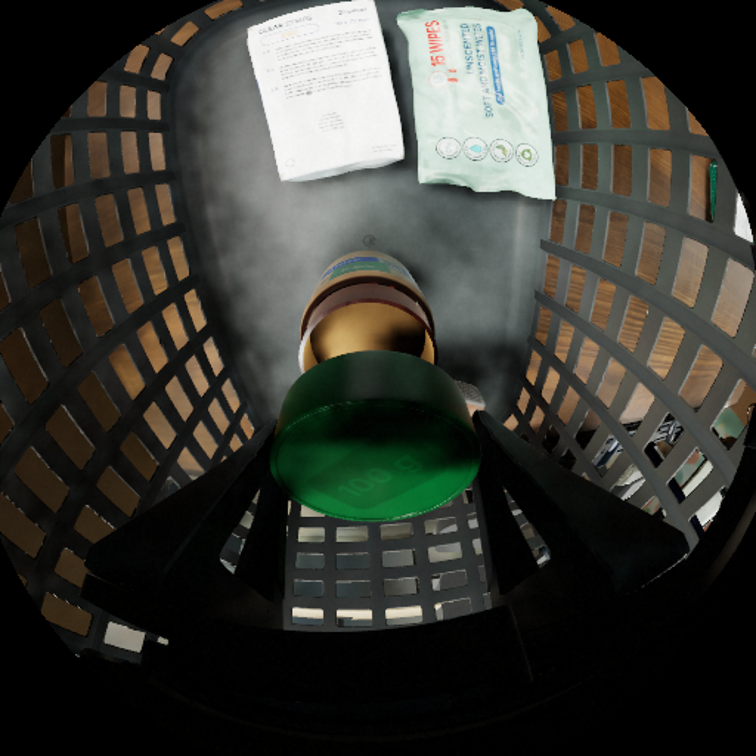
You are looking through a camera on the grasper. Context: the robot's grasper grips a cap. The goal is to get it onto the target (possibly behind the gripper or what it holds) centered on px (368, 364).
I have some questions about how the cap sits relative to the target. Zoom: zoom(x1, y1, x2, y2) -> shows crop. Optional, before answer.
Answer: zoom(180, 200, 510, 530)
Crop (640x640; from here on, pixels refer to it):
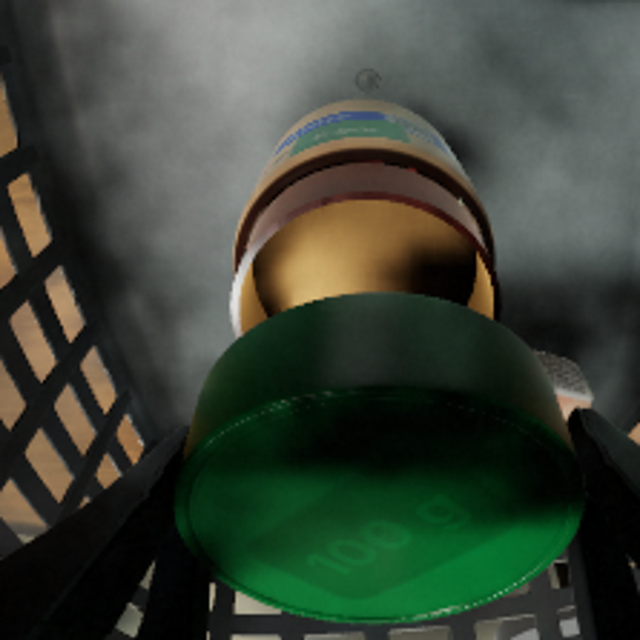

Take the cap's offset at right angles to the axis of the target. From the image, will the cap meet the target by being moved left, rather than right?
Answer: Yes

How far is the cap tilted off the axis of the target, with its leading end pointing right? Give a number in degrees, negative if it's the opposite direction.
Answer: 1

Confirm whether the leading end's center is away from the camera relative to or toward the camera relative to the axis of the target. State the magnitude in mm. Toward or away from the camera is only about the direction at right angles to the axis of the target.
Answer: 8 mm away

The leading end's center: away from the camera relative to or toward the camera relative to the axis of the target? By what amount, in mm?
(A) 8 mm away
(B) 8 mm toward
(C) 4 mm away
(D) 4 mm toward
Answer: A

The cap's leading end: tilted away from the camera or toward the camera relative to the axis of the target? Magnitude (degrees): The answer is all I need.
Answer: 0 deg
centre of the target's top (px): [366, 320]
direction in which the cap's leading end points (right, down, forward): [-0.03, -0.60, 0.80]
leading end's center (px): [378, 448]
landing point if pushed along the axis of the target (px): [373, 351]
